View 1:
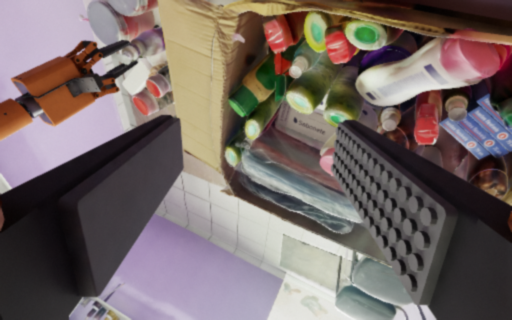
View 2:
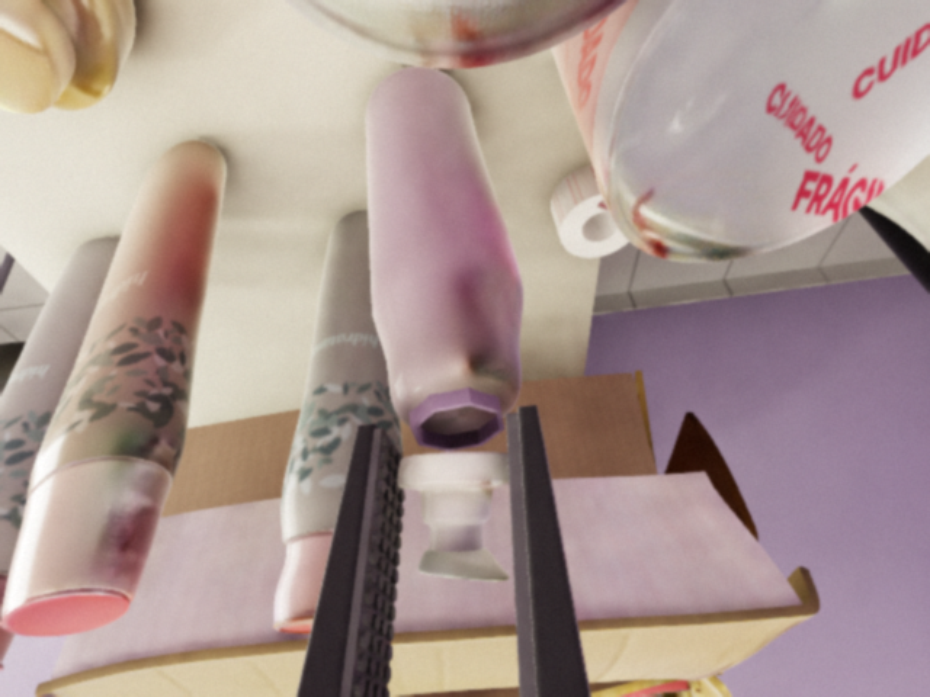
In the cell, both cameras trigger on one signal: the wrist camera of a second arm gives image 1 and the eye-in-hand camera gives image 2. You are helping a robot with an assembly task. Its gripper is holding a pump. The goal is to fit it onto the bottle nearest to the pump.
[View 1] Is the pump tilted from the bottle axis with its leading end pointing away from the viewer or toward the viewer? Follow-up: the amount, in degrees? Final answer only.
15° away
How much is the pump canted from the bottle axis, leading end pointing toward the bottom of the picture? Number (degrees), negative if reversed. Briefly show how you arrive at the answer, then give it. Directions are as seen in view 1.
Leading end at [130, 52]
20 mm back along its center line: [126, 57]
If it were straight, that would be at [122, 55]
The difference has a component of 2.8 px toward the bottom of the picture
At about 0.58 px/mm, that's 2.8 / 0.58 = 4.8 mm
Its back end leans asin(4.8 / 20) = 14° that way, so its leading end points toward the top of the picture
Answer: -14
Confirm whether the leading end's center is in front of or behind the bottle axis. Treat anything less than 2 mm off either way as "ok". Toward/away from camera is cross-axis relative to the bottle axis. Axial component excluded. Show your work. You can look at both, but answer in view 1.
View 1: leading end at [130, 52], bottle at [133, 50]
View 2: leading end at [459, 456], bottle at [459, 429]
Let g be the gap along the axis, d the offset away from view 1's camera, and s the offset downward in view 1
s ≈ 0.6 mm
In view 1 it looks 6.5 mm out along the axis: 0.78 g + 0.62 d = 6.5
In view 2 it looks 7.0 mm out along the axis: 0.88 g - 0.43 d + 0.22 s = 7.0
Solving: g = 8.0 mm, d = 0.4 mm
Answer: ok
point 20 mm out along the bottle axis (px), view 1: [125, 53]
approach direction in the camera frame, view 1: [0.44, -0.57, 0.69]
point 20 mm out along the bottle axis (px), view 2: [467, 499]
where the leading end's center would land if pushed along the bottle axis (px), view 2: [456, 429]
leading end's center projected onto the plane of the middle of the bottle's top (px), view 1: [133, 51]
